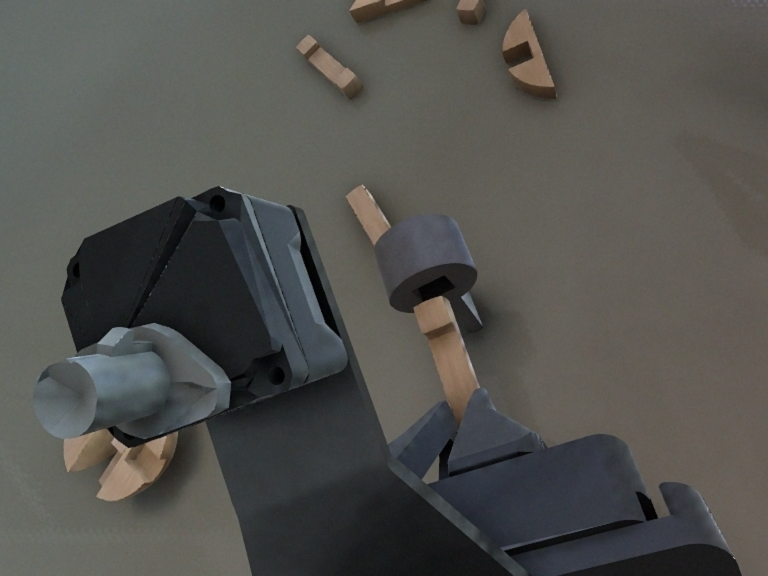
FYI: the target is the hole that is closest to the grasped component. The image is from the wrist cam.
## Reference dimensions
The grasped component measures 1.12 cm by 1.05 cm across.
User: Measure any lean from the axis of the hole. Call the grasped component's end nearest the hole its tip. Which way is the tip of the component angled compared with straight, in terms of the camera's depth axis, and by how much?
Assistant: Toward the camera, 7°

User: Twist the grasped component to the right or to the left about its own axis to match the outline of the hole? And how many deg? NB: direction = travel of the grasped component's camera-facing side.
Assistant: left, 1°

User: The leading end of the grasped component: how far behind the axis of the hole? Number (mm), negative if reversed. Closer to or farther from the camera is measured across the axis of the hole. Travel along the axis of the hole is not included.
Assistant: -4

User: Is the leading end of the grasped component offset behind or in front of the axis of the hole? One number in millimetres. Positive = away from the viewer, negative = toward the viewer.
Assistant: -4

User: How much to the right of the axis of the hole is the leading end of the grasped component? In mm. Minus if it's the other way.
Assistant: -3

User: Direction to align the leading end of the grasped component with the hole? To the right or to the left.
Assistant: right

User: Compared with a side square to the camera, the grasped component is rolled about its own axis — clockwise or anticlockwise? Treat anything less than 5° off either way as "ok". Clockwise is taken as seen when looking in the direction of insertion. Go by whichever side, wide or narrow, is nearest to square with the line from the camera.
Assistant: anticlockwise
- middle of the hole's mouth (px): (433, 289)
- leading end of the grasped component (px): (430, 301)
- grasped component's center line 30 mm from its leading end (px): (457, 380)
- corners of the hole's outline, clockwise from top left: (410, 291), (444, 275), (456, 287), (423, 302)
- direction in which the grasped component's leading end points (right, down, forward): [-0.28, -0.89, 0.36]
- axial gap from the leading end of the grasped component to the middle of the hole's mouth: 6 mm
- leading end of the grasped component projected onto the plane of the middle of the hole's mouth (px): (425, 287)
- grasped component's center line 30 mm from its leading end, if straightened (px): (457, 377)
